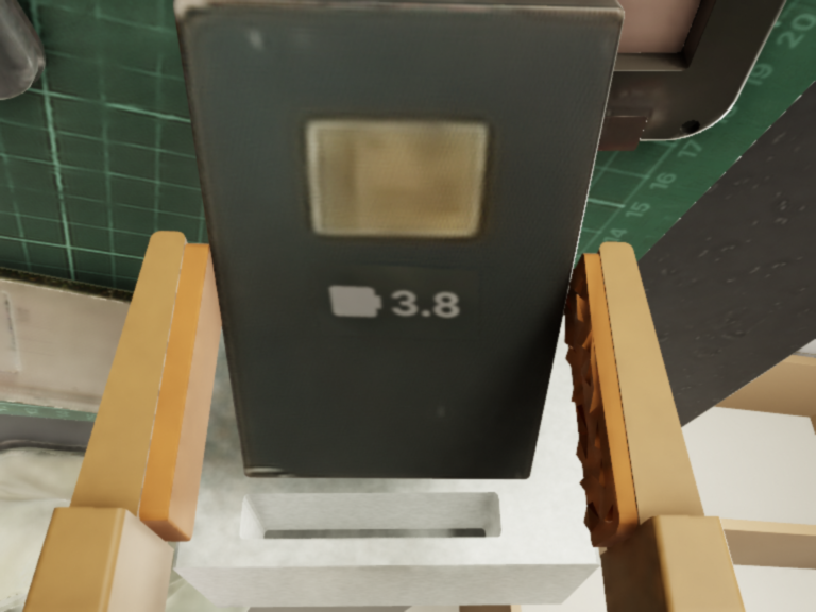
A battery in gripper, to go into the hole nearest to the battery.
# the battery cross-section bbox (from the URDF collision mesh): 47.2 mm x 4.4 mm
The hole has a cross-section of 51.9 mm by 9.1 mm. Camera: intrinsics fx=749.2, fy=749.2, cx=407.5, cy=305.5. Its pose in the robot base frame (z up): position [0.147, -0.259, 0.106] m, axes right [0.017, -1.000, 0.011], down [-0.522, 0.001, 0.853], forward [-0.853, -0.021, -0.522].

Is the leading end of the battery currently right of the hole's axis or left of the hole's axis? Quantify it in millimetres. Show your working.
Leading end at (387, 470), hole at (371, 515)
Gap along the axis ≈ 28.8 mm
Pushed straight in, it lands at (389, 518)
Its miss has a component of 18.4 px right
Scale that way ≈ 5.0 px/mm
Offset = 18.4 / 5.0 = 3.7 mm
Final answer: 3.7 mm right

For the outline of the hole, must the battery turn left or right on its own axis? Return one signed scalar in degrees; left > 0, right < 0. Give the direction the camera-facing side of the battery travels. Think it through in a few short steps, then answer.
Across its leading end, its midline runs from (246, 468) to (527, 472)
Matched to the hole, that would run from (246, 469) to (527, 471)
So it's rolled about 0°
Final answer: 0

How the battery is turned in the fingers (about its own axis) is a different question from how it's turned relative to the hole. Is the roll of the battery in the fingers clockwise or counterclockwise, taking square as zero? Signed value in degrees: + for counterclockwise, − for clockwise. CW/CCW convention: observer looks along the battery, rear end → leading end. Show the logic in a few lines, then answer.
Across its leading end, its midline runs from (246, 468) to (527, 472)
Square in the fingers, that would run from (246, 469) to (527, 472)
So it's rolled about 0°
Final answer: 0

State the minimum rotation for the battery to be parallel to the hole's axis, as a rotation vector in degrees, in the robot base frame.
[0, -20, 2]

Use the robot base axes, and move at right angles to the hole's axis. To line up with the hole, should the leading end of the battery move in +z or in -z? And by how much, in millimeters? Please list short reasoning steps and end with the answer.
Move right ≈ -3.7 mm, along [0.01, -1.00, -0.08]
Move away from the camera ≈ 1.1 mm, along [0.00, 0.08, -1.00]
z: -3.7 × -0.08 + 1.1 × -1.0 = -0.8 mm
Final answer: 0.8 mm -z

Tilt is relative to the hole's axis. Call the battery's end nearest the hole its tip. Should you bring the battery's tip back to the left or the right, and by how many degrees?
The right, 3°

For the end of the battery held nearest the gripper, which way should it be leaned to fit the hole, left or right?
left

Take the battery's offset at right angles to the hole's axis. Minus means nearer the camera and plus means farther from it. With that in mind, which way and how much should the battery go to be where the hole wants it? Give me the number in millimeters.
+1.1 mm

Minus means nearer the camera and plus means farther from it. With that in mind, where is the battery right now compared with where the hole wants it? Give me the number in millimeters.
-1.1 mm

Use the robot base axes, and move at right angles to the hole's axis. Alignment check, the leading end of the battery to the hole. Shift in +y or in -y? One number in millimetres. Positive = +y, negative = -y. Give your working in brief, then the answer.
Move right ≈ -3.7 mm, along [0.01, -1.00, -0.08]
Move away from the camera ≈ 1.1 mm, along [0.00, 0.08, -1.00]
y: -3.7 × -1.0 + 1.1 × 0.08 = 3.8 mm
Final answer: 3.8

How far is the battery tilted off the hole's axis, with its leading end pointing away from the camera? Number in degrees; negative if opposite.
-20

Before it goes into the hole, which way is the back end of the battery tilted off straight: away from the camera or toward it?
The back end is tilted 20° away from the camera.

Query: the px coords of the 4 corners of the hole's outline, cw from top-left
(243, 493), (498, 491), (502, 537), (238, 539)

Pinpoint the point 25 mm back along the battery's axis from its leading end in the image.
(390, 360)

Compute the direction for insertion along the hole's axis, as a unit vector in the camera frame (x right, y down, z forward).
[-0.01, 0.52, 0.85]

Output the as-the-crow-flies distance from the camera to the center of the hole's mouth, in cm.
15.6 cm

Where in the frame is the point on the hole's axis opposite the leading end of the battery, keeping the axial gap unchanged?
(365, 466)

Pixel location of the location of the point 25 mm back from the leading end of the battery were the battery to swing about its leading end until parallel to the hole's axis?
(385, 410)
